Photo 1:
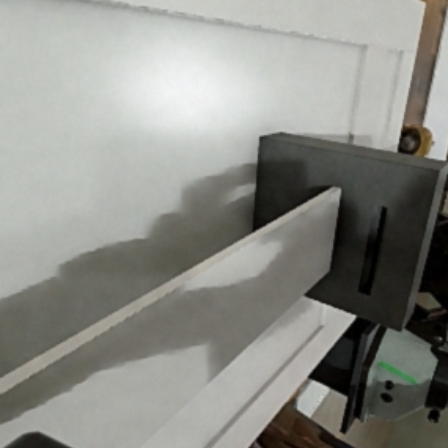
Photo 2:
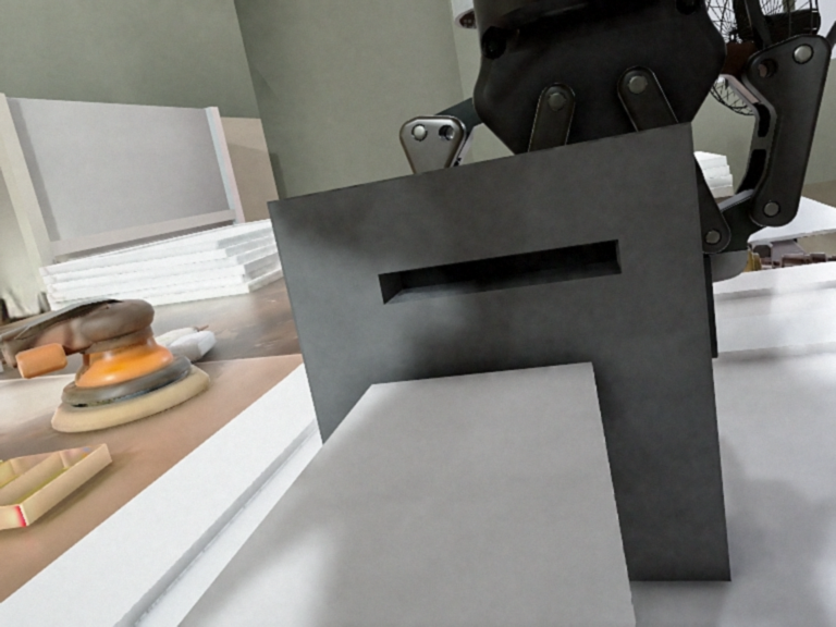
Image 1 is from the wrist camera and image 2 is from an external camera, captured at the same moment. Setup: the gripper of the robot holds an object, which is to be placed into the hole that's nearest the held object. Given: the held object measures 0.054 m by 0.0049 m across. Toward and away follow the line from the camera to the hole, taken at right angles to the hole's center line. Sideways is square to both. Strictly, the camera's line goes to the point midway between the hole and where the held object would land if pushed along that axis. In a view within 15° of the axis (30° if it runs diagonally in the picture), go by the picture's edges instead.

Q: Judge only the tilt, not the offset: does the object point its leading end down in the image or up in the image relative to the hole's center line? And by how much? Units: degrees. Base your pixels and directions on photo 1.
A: 1.7 deg up
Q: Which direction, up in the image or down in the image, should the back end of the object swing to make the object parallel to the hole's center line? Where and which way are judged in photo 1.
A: Up
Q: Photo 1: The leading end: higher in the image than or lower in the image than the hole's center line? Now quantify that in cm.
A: 0.96 cm higher
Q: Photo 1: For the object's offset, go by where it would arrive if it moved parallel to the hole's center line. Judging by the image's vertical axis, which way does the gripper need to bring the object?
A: Down
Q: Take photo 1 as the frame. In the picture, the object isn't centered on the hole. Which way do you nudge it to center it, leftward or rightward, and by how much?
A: Rightward, 24.8 mm
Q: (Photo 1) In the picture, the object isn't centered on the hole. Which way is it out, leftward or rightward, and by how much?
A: Leftward, 24.8 mm
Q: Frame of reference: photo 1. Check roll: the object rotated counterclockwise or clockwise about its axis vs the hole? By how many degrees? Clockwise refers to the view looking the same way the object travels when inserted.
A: 0.1 deg clockwise
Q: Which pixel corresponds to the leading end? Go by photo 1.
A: (331, 230)
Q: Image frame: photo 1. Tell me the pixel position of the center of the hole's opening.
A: (371, 251)
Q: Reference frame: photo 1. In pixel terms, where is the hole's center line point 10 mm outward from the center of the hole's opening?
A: (366, 257)
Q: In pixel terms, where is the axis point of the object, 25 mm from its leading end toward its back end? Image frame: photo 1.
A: (313, 244)
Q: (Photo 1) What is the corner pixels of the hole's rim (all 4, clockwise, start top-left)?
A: (374, 204), (387, 207), (370, 296), (357, 291)
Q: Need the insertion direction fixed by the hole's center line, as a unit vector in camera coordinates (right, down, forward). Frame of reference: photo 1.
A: [0.54, -0.29, 0.79]
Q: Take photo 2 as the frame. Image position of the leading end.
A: (478, 383)
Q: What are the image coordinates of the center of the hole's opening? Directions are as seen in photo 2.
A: (494, 273)
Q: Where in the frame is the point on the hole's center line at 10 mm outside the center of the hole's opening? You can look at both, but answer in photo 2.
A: (488, 282)
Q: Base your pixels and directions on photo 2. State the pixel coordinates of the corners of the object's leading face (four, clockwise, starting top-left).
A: (371, 384), (591, 361), (594, 381), (375, 402)
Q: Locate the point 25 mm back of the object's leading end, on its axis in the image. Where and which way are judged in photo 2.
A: (464, 425)
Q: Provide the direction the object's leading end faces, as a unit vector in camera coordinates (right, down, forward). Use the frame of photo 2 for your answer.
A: [0.21, -0.24, 0.95]
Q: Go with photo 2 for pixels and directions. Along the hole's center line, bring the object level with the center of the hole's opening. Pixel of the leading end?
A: (480, 378)
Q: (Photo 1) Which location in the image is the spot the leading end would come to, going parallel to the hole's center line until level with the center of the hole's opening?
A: (333, 228)
